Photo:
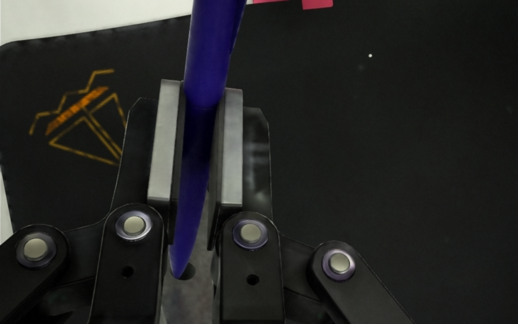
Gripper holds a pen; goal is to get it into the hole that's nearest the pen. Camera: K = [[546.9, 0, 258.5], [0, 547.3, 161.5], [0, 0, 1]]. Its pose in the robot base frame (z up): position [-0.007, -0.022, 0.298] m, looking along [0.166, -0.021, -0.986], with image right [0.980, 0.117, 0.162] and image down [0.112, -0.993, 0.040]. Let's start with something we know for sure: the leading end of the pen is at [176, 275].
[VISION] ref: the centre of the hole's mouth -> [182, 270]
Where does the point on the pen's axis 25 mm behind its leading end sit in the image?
[182, 237]
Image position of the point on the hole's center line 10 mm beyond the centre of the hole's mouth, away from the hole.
[185, 251]
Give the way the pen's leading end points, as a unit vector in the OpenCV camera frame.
[-0.18, 0.67, 0.72]
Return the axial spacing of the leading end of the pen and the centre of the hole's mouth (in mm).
3.0
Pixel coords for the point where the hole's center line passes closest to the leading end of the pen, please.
[183, 265]
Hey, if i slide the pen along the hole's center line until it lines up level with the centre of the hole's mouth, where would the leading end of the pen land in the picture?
[176, 281]
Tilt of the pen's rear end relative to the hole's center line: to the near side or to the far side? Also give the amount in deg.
13° to the near side
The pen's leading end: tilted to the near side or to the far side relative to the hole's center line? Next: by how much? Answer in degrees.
13° to the far side
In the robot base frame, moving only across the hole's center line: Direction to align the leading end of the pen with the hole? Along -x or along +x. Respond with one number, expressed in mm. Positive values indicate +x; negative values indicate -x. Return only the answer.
+2.3
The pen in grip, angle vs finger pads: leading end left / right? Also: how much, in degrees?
1° left
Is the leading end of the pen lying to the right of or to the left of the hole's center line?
left
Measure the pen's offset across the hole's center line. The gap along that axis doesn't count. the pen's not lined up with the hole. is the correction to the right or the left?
to the right
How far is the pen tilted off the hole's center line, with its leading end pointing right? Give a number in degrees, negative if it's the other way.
0
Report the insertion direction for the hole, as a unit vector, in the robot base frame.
[0.00, -0.84, -0.55]
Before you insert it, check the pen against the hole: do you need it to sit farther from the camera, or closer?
Farther
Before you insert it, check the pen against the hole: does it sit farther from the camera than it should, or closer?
Closer
